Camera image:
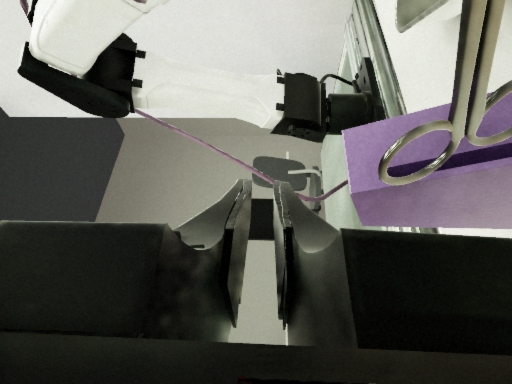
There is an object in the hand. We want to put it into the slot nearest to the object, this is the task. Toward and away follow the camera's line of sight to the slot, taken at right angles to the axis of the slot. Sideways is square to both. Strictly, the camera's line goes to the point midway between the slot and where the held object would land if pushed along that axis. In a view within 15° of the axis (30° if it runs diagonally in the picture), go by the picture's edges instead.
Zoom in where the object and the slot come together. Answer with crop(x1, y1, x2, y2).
crop(212, 0, 512, 300)
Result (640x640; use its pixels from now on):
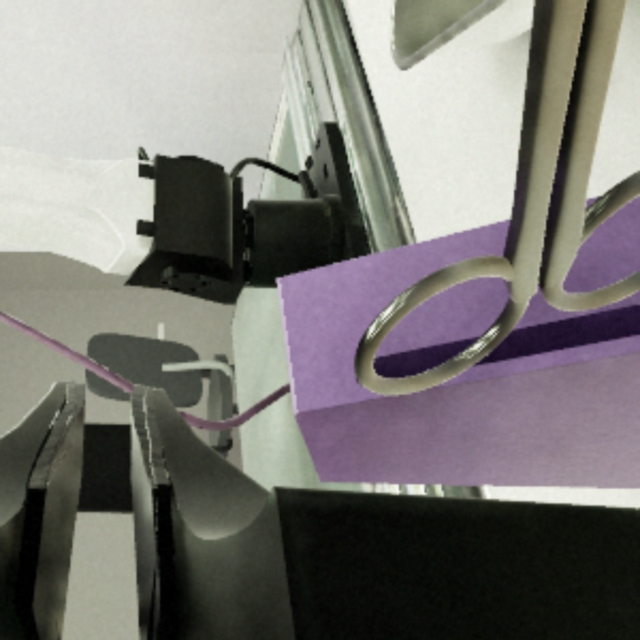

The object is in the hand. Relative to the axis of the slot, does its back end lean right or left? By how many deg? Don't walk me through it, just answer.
right, 0.9 deg

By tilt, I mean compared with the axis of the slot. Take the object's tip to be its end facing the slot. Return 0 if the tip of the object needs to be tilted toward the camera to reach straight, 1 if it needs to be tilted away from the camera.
0

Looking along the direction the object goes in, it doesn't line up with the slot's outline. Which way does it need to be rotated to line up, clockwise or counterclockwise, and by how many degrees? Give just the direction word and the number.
clockwise 17.8

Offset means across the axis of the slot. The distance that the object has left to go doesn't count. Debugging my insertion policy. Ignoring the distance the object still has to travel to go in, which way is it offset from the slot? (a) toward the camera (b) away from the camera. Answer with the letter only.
a

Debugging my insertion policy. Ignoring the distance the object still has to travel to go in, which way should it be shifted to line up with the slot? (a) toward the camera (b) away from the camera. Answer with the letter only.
b

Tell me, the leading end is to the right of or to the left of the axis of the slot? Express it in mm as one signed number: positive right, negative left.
-0.5
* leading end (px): (528, 337)
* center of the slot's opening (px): (531, 340)
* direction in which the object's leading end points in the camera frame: [0.42, 0.44, 0.79]
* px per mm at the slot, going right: 6.4
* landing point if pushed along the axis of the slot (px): (524, 365)
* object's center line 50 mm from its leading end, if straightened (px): (557, 88)
